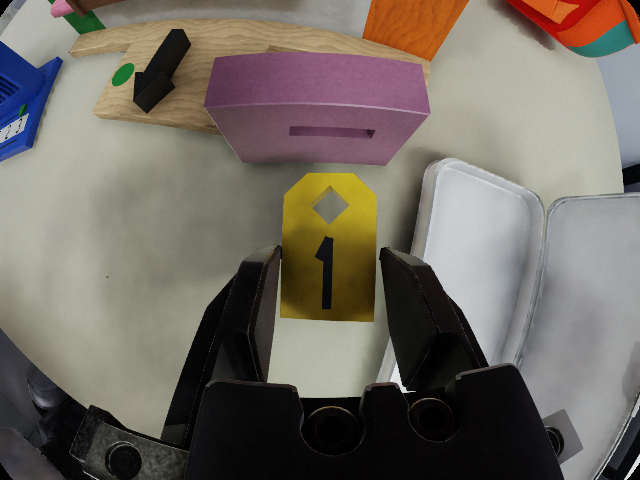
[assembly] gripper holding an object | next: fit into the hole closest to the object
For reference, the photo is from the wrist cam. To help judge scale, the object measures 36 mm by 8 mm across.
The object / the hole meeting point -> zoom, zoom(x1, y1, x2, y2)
zoom(160, 10, 480, 330)
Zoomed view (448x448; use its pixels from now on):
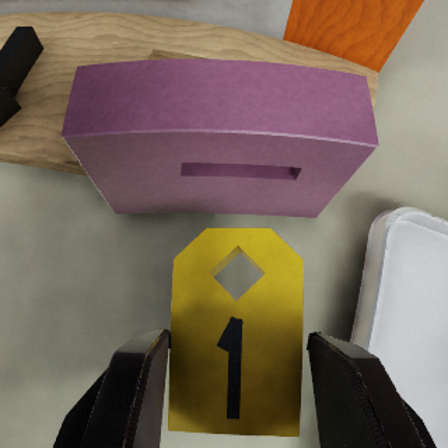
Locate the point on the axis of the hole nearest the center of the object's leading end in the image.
(239, 234)
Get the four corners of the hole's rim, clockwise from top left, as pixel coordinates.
(178, 162), (302, 168), (295, 180), (180, 176)
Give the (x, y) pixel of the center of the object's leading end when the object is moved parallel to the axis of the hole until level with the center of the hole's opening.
(239, 166)
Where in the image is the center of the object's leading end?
(239, 231)
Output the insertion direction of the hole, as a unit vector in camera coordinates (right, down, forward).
[0.01, -1.00, 0.06]
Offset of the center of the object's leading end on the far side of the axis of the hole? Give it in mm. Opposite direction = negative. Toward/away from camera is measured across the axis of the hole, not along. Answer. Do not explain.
-2.8
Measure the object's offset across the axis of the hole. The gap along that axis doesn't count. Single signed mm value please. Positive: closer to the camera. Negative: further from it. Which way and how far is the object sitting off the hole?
2.8
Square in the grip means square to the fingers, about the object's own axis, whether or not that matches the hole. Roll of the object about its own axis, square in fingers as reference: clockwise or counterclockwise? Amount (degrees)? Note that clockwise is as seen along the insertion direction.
9 degrees counterclockwise
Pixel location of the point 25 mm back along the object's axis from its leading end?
(237, 317)
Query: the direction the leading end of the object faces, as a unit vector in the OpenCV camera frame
[0.03, -1.00, 0.07]
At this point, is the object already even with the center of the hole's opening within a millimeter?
No
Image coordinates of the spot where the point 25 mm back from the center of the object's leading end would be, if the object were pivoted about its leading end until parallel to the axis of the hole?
(238, 318)
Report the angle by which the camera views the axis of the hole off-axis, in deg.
64
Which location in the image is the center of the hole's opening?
(240, 170)
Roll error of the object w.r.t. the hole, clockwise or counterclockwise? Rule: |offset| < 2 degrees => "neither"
Counterclockwise
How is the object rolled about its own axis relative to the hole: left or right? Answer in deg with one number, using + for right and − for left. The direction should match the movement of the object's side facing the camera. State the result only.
-9
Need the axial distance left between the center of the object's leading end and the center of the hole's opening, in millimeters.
21.0
